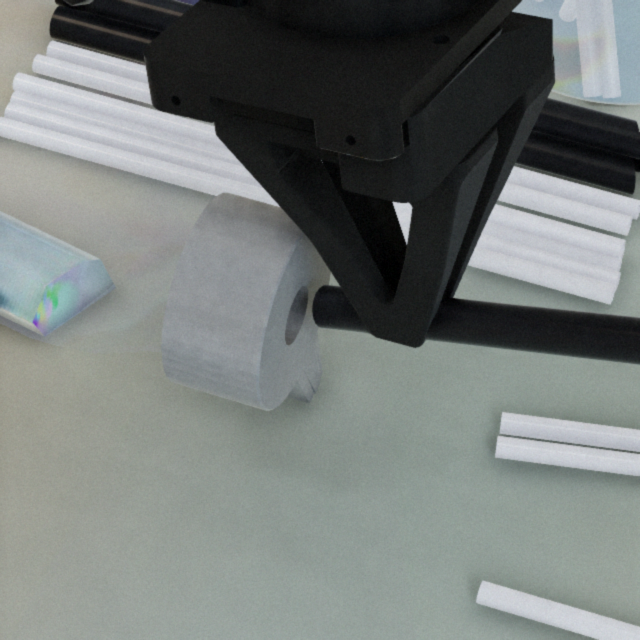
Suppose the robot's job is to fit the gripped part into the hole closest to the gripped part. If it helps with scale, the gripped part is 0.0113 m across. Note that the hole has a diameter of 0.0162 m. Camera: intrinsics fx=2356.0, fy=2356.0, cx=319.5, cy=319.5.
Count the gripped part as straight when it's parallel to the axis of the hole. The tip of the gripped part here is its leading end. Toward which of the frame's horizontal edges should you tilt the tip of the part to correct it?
Toward the top edge
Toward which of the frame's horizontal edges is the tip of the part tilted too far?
Toward the bottom edge
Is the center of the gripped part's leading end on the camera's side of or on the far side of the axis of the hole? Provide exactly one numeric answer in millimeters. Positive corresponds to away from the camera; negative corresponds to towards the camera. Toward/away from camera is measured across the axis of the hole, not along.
-1.3
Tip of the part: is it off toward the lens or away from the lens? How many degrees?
Away from the lens, 19°
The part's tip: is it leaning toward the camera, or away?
away
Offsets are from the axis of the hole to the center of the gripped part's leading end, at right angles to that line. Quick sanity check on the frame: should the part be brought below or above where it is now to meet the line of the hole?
Below
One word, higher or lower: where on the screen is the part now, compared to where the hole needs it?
higher
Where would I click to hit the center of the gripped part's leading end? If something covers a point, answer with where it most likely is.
(324, 306)
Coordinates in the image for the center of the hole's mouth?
(296, 315)
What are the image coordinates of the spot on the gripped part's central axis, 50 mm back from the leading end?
(491, 325)
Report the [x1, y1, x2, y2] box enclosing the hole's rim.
[285, 285, 308, 345]
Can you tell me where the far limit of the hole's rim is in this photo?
(304, 317)
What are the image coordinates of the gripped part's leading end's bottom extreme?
(320, 328)
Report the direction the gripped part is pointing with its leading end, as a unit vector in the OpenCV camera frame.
[-0.83, -0.09, 0.55]
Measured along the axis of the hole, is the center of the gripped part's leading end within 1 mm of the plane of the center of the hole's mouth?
no
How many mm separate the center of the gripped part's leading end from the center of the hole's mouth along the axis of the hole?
6.9 mm
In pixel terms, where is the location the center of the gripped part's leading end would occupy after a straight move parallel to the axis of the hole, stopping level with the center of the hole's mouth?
(300, 299)
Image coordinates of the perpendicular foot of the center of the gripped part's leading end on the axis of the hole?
(321, 322)
